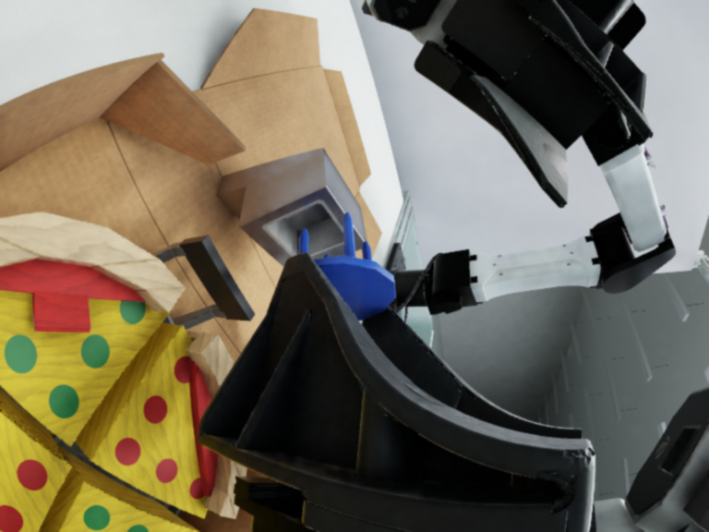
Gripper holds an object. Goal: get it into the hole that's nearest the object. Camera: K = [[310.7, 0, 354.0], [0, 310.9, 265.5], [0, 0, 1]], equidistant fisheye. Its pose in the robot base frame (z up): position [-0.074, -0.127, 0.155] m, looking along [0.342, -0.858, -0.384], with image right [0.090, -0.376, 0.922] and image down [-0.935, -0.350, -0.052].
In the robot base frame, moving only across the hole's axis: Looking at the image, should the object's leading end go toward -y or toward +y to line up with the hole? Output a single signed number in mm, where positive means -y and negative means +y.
-4.4

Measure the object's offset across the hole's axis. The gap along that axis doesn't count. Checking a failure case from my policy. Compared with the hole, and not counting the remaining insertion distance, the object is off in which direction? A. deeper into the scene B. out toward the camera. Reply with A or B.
B

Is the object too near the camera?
Yes

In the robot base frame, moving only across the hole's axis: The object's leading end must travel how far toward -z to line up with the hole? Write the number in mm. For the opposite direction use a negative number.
14.0

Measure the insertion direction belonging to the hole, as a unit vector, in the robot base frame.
[0.94, -0.17, -0.29]

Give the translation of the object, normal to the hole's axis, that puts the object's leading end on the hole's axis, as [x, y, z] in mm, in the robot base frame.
[-3.4, 4.4, -14.0]

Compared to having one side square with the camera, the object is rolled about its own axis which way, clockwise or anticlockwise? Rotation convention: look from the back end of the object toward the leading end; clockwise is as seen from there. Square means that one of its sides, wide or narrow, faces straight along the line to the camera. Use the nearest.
anticlockwise

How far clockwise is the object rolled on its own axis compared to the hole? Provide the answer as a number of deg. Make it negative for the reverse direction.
0
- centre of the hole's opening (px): (307, 233)
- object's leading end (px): (335, 235)
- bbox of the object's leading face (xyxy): [301, 210, 368, 257]
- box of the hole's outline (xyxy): [265, 202, 348, 259]
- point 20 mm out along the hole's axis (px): (308, 263)
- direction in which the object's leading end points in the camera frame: [-0.06, -0.81, 0.59]
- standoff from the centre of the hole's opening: 5.0 mm
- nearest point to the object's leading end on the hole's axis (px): (308, 240)
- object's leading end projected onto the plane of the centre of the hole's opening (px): (335, 228)
